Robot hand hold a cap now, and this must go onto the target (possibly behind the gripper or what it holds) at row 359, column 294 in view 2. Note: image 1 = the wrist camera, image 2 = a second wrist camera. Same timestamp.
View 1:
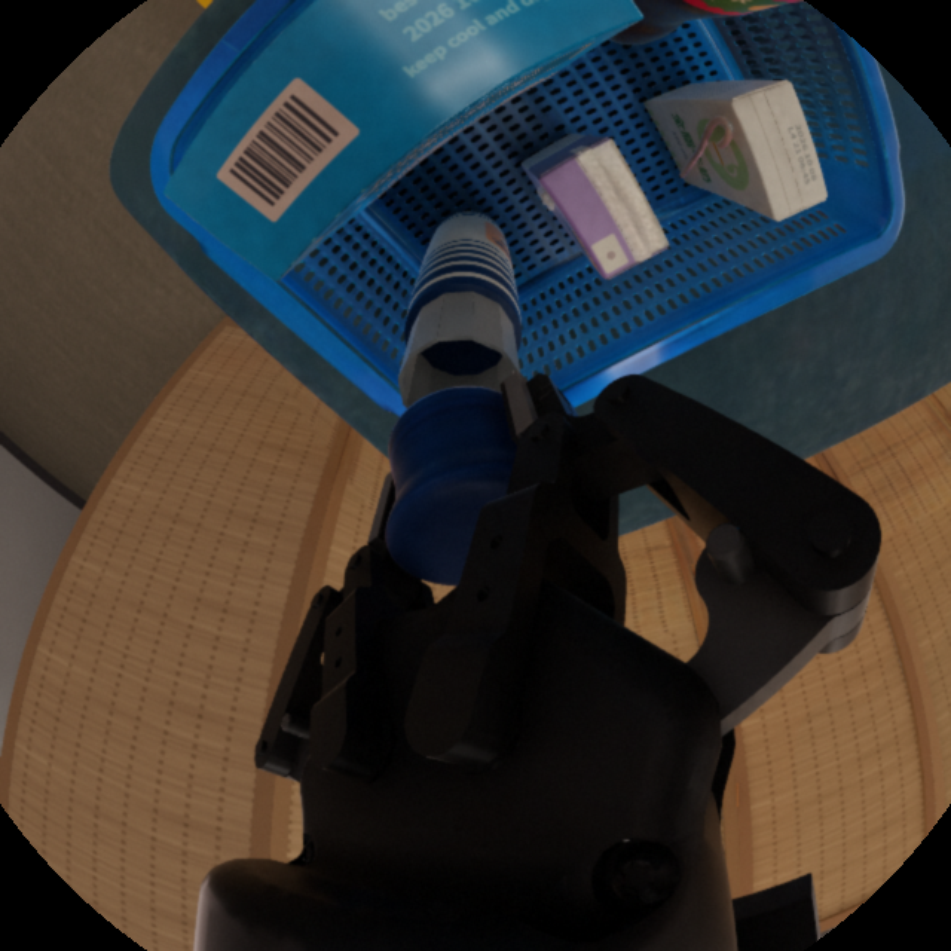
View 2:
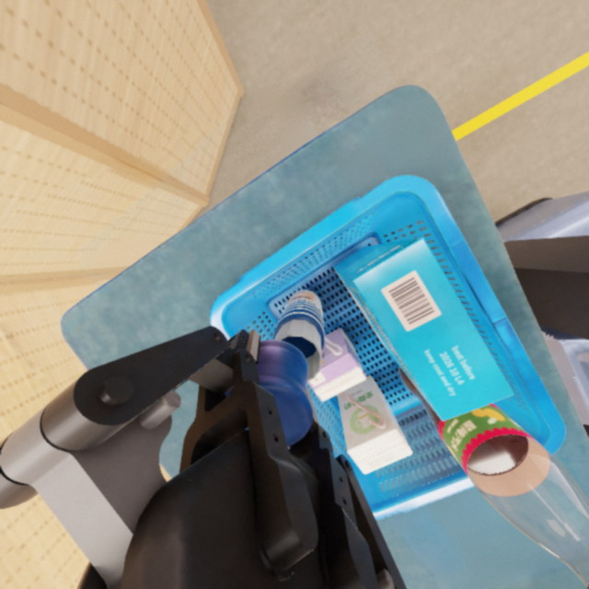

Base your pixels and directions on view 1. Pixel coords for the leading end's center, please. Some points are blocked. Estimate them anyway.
(461, 447)

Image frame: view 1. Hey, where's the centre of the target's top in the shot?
(459, 389)

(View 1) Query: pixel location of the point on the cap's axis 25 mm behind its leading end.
(474, 505)

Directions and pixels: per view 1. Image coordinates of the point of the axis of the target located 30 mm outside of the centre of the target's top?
(455, 455)

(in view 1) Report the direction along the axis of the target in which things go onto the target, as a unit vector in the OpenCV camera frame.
[0.00, -0.76, 0.66]

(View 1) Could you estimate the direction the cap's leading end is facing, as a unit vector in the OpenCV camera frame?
[-0.17, -0.70, 0.70]

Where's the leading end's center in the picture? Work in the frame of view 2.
(273, 368)

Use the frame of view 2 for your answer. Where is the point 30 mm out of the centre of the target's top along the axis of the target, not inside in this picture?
(290, 384)

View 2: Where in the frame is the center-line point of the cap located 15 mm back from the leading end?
(270, 386)

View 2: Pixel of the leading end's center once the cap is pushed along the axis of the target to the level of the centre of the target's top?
(277, 358)

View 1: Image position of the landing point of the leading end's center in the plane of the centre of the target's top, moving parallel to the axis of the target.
(462, 419)

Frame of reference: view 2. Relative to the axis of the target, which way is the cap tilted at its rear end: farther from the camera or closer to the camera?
Farther

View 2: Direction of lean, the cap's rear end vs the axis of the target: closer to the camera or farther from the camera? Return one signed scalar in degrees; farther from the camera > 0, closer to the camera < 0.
+9.3

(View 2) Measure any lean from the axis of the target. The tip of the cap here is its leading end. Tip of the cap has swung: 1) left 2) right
1

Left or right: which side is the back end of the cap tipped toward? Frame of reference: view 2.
Right

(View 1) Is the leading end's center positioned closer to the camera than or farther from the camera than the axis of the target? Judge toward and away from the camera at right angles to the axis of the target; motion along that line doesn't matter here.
Farther

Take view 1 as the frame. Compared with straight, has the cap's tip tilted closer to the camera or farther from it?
Farther from the camera.

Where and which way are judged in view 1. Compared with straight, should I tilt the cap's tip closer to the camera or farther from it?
Closer to the camera.
